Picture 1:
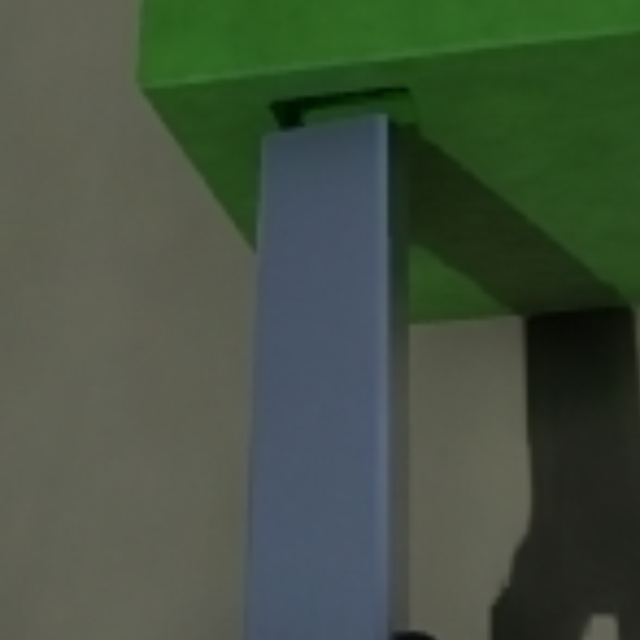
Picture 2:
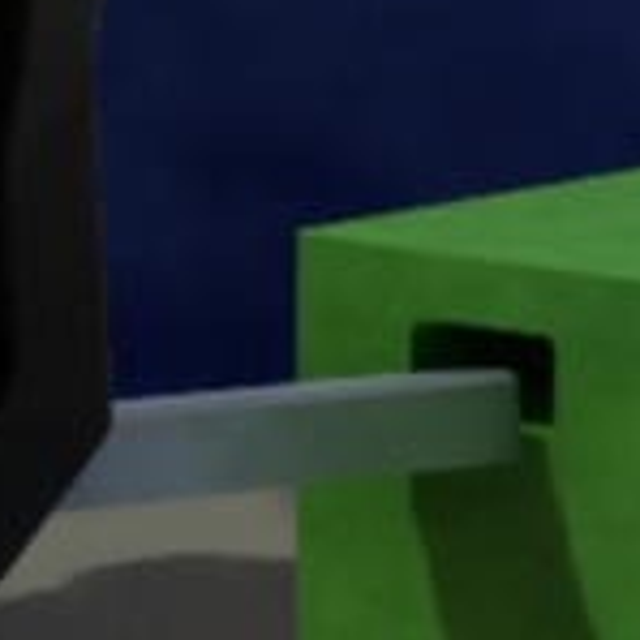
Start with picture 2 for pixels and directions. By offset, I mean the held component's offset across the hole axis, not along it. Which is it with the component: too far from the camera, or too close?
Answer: Too far from the camera, 2.3 mm.
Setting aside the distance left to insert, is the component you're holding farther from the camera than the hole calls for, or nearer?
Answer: Farther
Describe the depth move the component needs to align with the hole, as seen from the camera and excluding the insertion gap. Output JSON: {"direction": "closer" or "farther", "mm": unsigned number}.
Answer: {"direction": "closer", "mm": 2.3}
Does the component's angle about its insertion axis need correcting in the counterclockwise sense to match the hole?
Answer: No.
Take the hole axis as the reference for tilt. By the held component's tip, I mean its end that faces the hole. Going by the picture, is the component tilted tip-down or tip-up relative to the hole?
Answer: tip-down
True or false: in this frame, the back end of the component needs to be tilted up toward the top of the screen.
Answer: False
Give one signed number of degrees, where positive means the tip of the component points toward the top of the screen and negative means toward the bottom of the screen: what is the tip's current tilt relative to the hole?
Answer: -3
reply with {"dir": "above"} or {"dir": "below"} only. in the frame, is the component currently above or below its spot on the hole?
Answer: {"dir": "below"}
